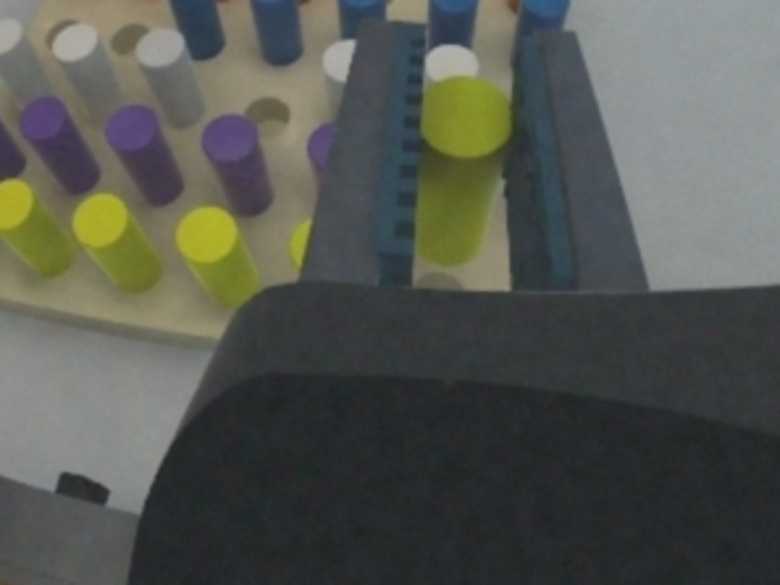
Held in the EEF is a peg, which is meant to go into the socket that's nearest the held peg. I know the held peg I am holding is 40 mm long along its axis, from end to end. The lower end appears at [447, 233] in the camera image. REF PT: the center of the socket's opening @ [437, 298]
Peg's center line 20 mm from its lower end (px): [454, 183]
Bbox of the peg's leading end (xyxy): [409, 200, 484, 268]
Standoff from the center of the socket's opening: 47.2 mm
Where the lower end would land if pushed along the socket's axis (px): [435, 313]
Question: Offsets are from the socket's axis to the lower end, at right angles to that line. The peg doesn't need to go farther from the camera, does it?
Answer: Yes, it does.
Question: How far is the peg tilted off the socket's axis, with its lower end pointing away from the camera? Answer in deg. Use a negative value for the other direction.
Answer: 0
